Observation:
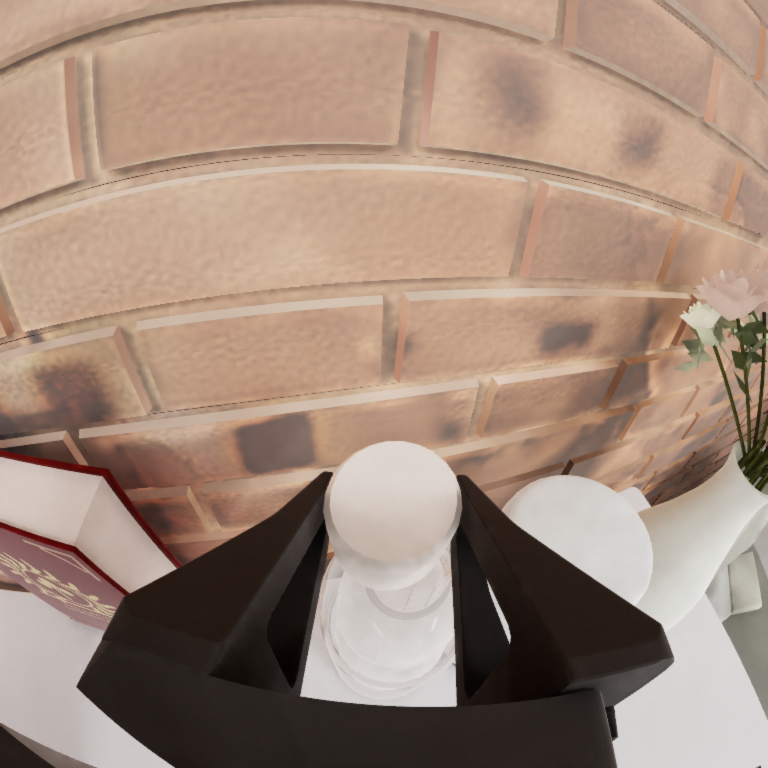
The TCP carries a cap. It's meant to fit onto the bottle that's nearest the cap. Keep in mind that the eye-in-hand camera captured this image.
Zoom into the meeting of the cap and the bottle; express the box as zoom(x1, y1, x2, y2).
zoom(260, 370, 530, 640)
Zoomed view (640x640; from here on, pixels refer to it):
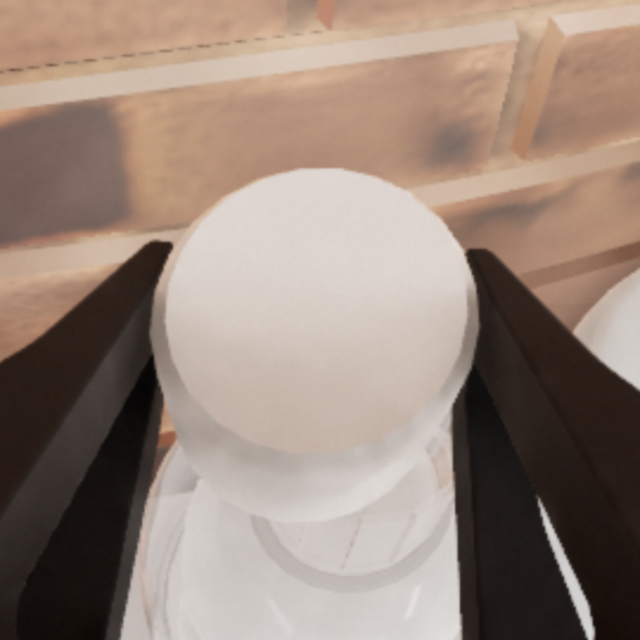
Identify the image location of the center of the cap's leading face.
(306, 387)
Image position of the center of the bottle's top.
(371, 428)
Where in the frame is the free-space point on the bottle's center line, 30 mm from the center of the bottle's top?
(401, 328)
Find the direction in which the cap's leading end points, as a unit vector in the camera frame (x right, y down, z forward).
[-0.03, 0.64, 0.77]
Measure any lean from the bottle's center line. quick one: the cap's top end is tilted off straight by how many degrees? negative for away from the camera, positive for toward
+10°
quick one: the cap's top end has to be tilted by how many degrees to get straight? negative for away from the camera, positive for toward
-10°
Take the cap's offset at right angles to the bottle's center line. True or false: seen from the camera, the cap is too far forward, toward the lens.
True
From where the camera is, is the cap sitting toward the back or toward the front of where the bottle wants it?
front
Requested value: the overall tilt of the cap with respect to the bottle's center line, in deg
10
